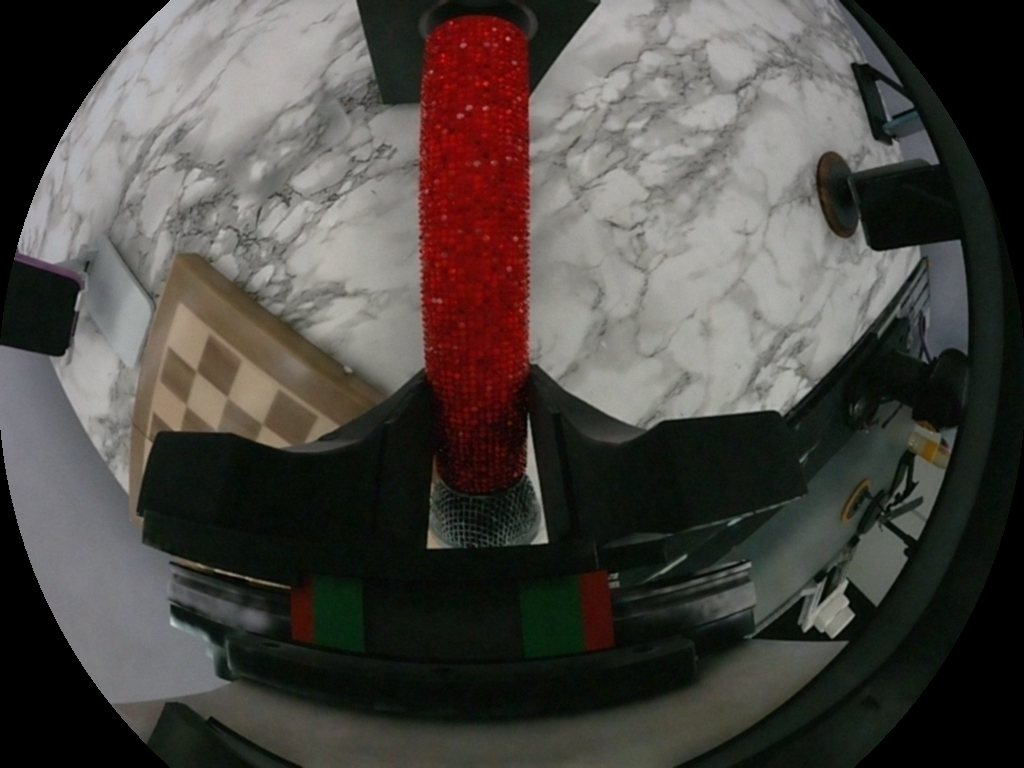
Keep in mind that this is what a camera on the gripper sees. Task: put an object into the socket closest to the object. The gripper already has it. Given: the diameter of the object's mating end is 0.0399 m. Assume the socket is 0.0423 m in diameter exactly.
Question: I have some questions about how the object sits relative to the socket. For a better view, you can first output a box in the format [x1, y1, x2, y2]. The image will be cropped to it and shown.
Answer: [230, 0, 660, 430]
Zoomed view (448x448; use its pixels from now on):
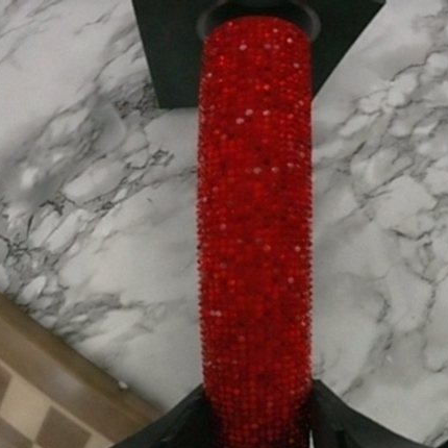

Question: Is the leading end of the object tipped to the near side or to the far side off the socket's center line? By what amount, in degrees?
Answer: near side, 1°

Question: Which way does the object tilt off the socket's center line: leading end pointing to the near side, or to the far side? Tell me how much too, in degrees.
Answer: near side, 1°

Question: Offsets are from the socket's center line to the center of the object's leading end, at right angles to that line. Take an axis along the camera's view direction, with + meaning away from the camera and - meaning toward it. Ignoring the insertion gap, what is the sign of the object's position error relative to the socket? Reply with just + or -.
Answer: -

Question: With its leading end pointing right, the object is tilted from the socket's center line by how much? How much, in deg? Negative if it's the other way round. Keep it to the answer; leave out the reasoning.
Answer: 0
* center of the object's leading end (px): (256, 41)
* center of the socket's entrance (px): (258, 28)
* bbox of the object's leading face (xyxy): [206, 14, 307, 64]
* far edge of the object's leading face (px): (256, 64)
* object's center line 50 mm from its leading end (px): (254, 152)
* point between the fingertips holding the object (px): (257, 375)
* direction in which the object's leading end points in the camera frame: [0.00, -0.94, -0.34]
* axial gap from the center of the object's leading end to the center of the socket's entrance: 9 mm
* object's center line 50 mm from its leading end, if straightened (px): (253, 151)
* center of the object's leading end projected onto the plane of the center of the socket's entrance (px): (257, 25)
